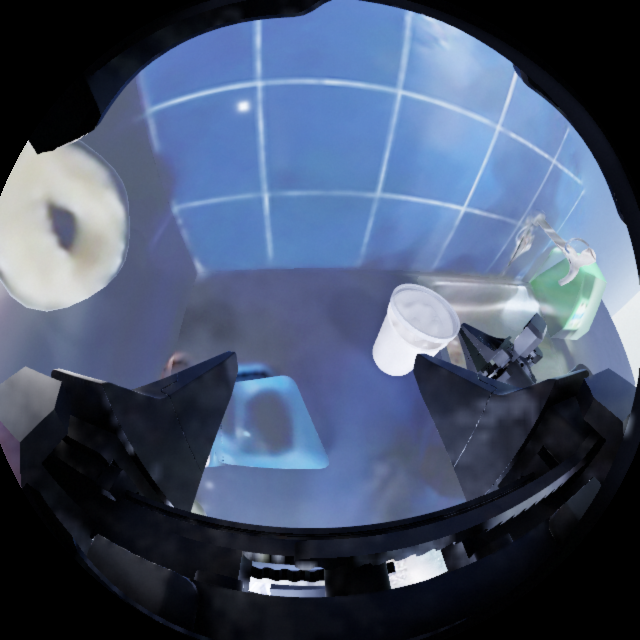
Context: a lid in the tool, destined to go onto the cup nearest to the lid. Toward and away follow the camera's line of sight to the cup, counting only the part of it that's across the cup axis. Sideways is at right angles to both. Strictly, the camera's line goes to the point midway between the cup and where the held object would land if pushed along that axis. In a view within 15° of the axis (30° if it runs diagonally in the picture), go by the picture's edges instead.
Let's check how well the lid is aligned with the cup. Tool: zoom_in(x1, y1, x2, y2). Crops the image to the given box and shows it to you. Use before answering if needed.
zoom_in(350, 250, 480, 380)
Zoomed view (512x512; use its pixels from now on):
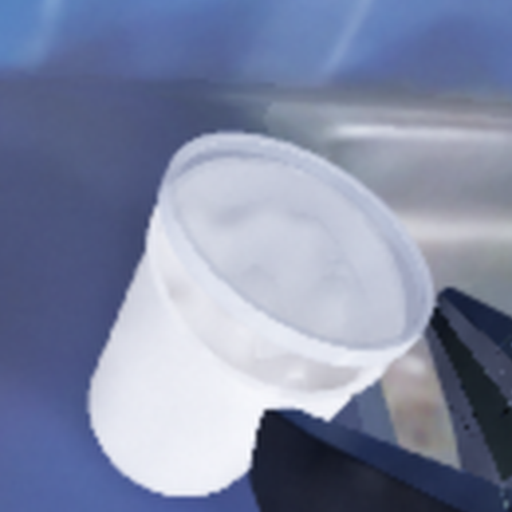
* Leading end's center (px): (296, 247)
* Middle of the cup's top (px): (283, 269)
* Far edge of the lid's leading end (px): (339, 189)
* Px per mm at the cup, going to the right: 2.5
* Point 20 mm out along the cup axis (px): (304, 240)
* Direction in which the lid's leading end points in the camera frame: [-0.17, 0.69, 0.71]
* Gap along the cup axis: 14 mm
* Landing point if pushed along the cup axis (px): (282, 267)
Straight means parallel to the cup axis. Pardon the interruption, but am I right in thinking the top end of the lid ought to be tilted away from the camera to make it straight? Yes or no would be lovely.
No
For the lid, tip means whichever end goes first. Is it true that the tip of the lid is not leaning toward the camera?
No
